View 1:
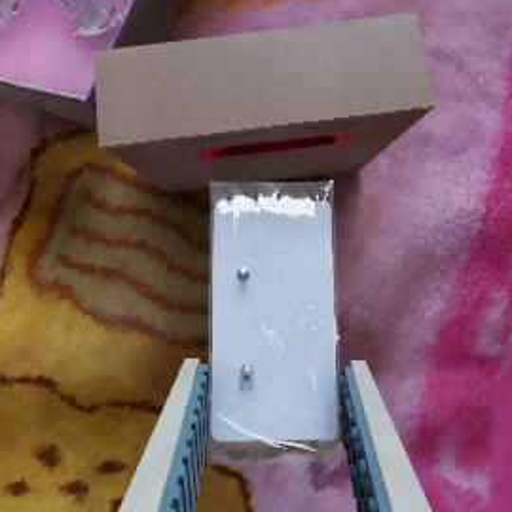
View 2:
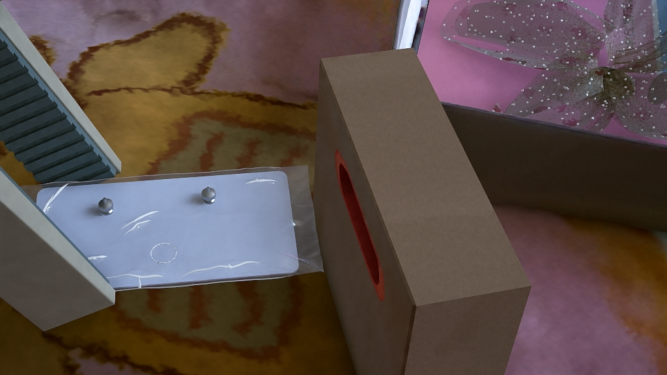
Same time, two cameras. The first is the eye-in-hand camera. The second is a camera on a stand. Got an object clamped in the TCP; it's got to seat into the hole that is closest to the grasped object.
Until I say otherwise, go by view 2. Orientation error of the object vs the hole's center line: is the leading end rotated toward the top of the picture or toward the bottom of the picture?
down

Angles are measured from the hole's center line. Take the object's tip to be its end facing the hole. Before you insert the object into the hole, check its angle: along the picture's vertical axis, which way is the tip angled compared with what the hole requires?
Down

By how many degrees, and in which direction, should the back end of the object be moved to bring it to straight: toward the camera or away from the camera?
5.5°, toward the camera

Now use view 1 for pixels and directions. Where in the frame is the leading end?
[271, 180]

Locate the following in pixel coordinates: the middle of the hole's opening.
[273, 146]

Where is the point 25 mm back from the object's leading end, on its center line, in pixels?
[272, 263]

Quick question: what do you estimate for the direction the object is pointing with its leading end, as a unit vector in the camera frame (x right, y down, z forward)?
[0.00, -0.99, 0.14]

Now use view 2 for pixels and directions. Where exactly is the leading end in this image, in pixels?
[315, 216]

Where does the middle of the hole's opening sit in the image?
[358, 220]

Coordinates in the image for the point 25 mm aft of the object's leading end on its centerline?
[222, 223]

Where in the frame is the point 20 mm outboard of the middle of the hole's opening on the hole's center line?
[285, 231]

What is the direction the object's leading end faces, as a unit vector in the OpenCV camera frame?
[0.99, -0.07, 0.11]

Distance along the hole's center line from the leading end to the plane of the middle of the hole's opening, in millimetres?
11 mm

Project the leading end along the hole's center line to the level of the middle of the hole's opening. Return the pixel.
[356, 210]

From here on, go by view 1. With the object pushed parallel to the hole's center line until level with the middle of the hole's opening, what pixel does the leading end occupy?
[267, 145]

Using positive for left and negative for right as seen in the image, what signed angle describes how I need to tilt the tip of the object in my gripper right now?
7.1°

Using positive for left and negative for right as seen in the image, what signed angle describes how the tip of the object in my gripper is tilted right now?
-7.1°

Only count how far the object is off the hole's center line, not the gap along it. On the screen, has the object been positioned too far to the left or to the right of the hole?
It has been positioned too far to the left.

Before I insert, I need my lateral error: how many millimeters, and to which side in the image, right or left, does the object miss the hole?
2 mm, left
